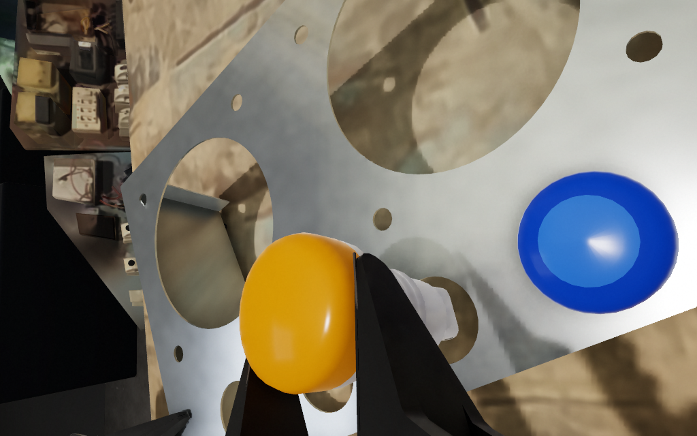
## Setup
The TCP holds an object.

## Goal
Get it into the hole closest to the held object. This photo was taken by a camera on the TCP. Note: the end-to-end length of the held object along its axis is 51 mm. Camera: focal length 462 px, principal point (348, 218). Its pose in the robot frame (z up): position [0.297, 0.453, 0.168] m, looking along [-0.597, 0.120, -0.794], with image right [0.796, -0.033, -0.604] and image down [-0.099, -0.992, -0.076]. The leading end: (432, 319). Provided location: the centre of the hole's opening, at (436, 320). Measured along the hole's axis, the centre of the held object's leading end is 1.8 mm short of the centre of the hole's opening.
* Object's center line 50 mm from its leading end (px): (277, 309)
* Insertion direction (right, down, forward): [0.60, 0.08, 0.79]
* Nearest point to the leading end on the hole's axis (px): (433, 320)
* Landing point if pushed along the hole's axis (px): (435, 318)
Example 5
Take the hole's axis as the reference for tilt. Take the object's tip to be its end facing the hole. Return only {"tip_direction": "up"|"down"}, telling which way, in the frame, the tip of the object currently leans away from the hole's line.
{"tip_direction": "down"}
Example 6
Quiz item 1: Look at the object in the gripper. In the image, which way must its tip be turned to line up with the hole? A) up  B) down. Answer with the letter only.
A
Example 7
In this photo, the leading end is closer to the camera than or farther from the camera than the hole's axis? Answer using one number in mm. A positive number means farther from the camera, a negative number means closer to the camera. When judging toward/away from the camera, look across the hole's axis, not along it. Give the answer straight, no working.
+0.2
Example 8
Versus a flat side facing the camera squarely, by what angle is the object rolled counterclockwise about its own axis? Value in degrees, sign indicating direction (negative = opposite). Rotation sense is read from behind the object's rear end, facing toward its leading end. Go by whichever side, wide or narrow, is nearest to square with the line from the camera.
+19
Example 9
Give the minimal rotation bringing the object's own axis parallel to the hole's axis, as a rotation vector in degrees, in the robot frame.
[7, 3, 0]
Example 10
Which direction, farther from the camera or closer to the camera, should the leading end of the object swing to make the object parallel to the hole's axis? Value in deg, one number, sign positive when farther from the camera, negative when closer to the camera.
+2
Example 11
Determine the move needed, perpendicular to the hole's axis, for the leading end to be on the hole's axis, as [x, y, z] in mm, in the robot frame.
[0.3, -0.4, 0.0]
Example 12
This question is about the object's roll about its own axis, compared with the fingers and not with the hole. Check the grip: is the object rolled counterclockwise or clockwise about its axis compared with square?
Clockwise
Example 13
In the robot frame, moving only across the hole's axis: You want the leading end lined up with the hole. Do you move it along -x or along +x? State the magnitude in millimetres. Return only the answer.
+x, 0.3 mm
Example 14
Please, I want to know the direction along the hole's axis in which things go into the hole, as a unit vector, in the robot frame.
[0.00, 0.00, -1.00]
